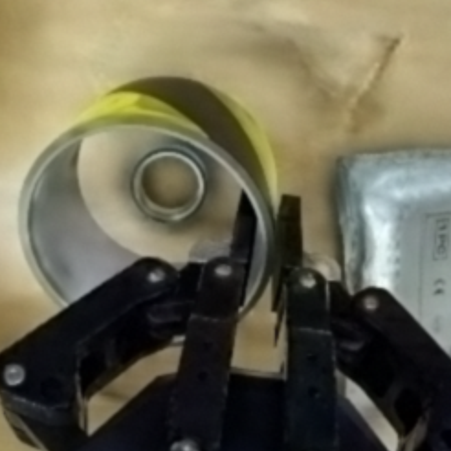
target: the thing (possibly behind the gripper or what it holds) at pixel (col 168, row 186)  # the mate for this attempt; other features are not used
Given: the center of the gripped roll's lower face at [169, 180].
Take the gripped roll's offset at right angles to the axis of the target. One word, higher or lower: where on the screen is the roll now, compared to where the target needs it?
higher
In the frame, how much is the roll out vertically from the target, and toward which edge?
7 mm, toward the top edge
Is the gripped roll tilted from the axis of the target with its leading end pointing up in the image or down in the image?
Up
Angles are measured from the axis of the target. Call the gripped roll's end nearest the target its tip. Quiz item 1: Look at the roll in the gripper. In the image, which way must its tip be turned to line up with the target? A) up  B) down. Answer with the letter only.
B
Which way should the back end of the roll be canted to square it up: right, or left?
It should be canted right.
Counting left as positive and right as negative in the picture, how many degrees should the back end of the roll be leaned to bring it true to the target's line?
-6°
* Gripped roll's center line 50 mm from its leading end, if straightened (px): [155, 215]
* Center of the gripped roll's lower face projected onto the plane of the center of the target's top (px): [173, 170]
